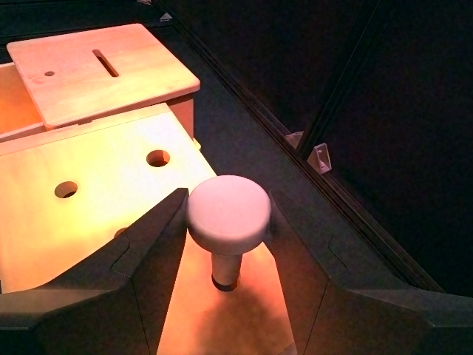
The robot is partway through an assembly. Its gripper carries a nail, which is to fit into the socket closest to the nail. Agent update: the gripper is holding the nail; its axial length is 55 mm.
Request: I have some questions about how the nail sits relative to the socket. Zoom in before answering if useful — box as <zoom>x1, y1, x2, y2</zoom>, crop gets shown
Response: <zoom>160, 200, 290, 330</zoom>
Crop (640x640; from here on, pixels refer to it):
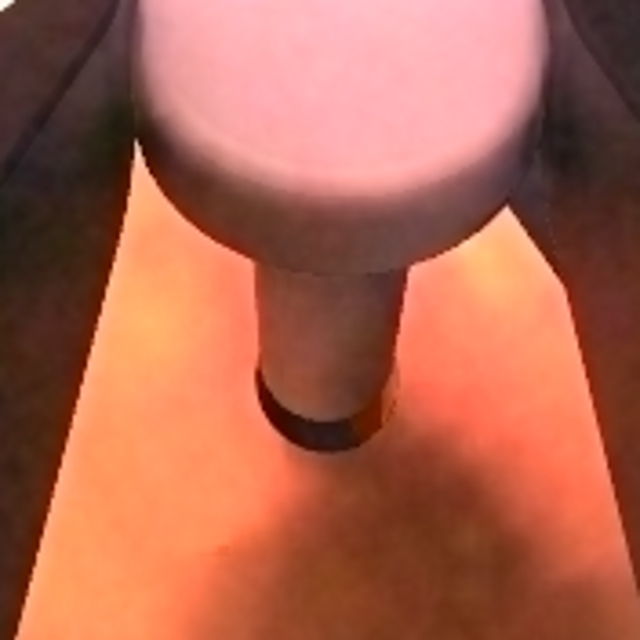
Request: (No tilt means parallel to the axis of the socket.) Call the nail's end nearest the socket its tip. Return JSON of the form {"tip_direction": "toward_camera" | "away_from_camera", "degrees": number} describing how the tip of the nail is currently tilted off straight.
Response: {"tip_direction": "toward_camera", "degrees": 7}
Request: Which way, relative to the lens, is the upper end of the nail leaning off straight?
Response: Away from the lens
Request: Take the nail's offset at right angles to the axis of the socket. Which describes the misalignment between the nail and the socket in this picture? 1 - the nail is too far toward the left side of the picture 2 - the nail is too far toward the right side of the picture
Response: 1
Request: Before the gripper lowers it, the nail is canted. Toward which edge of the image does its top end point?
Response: Left
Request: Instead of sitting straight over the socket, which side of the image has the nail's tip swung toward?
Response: Right
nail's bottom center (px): (326, 357)
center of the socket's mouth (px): (327, 376)
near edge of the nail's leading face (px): (304, 419)
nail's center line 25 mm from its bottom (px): (332, 228)
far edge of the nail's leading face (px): (347, 299)
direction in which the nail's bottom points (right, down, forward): [-0.05, 0.73, 0.69]
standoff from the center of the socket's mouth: 7.2 mm
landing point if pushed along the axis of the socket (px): (319, 377)
